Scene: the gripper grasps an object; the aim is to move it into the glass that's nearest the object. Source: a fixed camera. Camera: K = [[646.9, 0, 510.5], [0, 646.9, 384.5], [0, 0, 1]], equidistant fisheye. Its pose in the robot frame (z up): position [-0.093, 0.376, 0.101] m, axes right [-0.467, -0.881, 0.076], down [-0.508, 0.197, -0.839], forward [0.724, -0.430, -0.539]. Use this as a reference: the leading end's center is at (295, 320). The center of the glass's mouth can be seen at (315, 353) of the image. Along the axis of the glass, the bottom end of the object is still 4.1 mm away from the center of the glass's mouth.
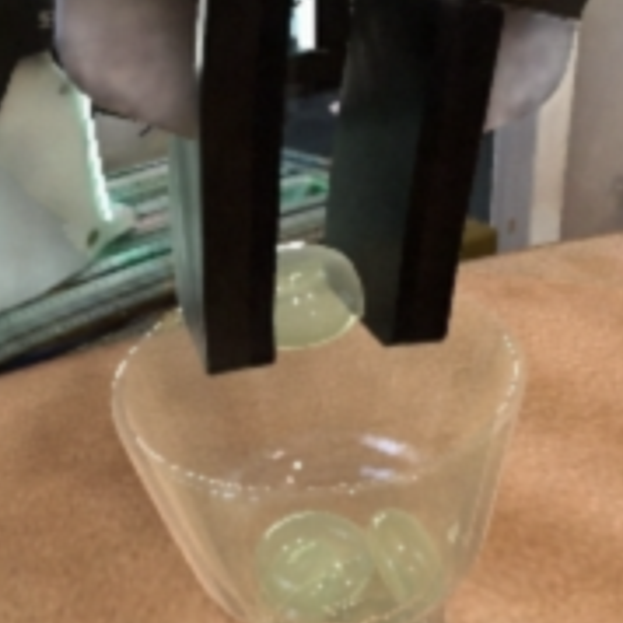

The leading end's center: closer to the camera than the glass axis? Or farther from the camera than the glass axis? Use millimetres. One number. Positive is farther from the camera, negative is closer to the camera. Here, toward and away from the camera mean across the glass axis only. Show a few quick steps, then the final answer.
Leading end at (295, 320), glass at (315, 353)
Gap along the axis ≈ 4.1 mm
Pushed straight in, it lands at (298, 350)
Its miss has a component of 4.5 px farther from the camera
Scale that way ≈ 4.03 px/mm
Offset = 4.5 / 4.03 = 1.1 mm
Answer: +1.1

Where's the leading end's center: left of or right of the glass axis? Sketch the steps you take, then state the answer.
Leading end at (295, 320), glass at (315, 353)
Gap along the axis ≈ 4.1 mm
Pushed straight in, it lands at (298, 350)
Its miss has a component of 17.3 px left
Scale that way ≈ 8.05 px/mm
Offset = 17.3 / 8.05 = 2.1 mm
Answer: left

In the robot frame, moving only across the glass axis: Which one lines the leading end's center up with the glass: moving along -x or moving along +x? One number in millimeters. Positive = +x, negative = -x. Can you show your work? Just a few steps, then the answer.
Move right ≈ 2.2 mm, along [-0.17, -0.99, 0.00]
Move farther from the camera ≈ -1.1 mm, along [0.99, -0.17, 0.00]
x: 2.2 × -0.17 + -1.1 × 0.99 = -1.5 mm
Answer: -1.5

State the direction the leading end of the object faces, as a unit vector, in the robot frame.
[0.02, 0.05, -1.00]

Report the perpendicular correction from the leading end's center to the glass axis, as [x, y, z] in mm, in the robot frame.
[-1.5, -1.9, 0.0]

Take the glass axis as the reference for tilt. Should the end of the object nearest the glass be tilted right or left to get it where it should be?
right

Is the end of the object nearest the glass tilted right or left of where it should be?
left

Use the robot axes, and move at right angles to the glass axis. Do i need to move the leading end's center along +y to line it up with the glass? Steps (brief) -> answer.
Move right ≈ 2.2 mm, along [-0.17, -0.99, 0.00]
Move farther from the camera ≈ -1.1 mm, along [0.99, -0.17, 0.00]
y: 2.2 × -0.99 + -1.1 × -0.17 = -2.0 mm
Answer: no
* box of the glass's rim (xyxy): [124, 274, 513, 484]
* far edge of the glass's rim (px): (307, 275)
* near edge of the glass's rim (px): (334, 483)
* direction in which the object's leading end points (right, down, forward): [-0.12, 0.84, 0.53]
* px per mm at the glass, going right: 8.1
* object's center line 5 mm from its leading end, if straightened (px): (291, 282)
